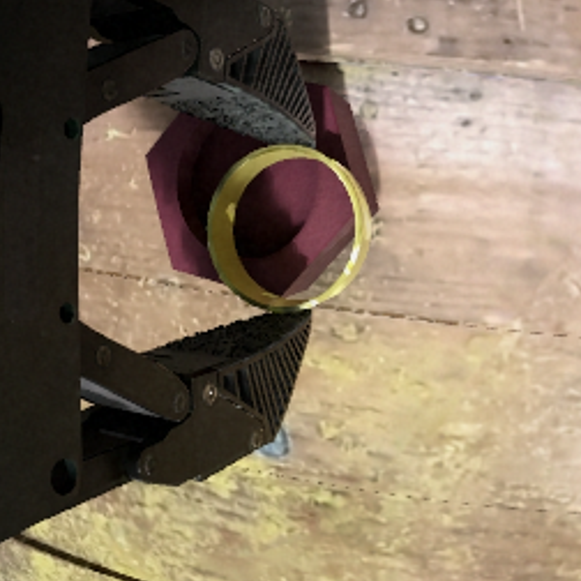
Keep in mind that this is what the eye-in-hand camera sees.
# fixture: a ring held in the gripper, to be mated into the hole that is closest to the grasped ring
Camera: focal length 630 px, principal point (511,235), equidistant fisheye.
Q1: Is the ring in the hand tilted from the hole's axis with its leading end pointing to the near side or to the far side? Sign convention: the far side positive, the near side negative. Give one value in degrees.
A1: 3
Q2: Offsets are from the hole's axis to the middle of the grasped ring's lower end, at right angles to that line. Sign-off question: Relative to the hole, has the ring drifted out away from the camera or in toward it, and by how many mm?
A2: In toward the camera, 23.5 mm
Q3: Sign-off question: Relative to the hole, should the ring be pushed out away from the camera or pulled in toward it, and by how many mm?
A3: Out away from the camera, 23.5 mm
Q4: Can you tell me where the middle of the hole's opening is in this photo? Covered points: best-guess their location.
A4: (244,179)
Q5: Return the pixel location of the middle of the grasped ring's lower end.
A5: (297,228)
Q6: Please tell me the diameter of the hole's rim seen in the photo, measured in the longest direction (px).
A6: 162
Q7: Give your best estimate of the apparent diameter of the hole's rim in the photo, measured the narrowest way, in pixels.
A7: 141
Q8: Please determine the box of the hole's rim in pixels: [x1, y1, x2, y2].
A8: [176, 99, 318, 260]
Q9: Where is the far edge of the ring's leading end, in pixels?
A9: (227,221)
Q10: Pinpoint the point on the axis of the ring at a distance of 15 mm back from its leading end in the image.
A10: (285,228)
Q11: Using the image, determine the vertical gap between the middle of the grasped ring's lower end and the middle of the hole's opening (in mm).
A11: 4.5
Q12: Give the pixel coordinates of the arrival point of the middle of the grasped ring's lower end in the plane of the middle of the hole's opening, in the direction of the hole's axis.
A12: (301,228)
